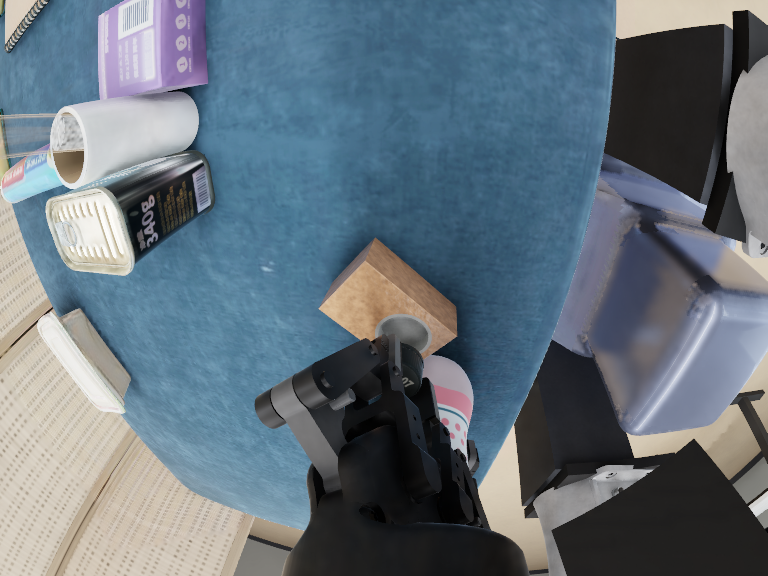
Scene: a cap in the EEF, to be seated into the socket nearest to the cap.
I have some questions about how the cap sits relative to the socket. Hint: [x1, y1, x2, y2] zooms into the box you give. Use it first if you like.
[360, 280, 490, 410]
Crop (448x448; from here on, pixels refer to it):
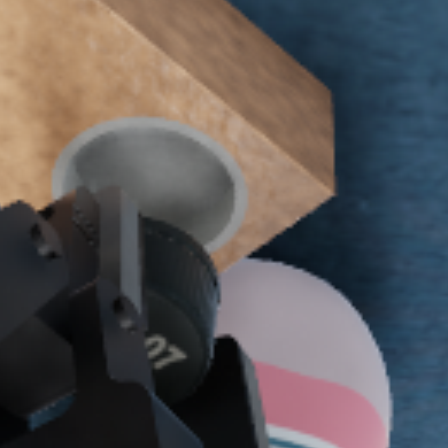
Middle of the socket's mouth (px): [148, 195]
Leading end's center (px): [134, 286]
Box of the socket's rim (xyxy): [63, 126, 235, 257]
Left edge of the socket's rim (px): [63, 181]
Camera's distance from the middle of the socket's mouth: 21.9 cm
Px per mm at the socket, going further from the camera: 3.9
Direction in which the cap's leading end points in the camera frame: [0.15, -0.41, 0.90]
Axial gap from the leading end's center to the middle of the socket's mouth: 20.2 mm
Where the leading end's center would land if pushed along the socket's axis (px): [146, 212]
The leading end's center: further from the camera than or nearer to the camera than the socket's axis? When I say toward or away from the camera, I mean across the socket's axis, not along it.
Further
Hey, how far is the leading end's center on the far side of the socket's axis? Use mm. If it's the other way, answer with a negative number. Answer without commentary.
+4.4
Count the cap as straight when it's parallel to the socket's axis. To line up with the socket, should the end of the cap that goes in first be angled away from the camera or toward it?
toward
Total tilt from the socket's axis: 8.6°
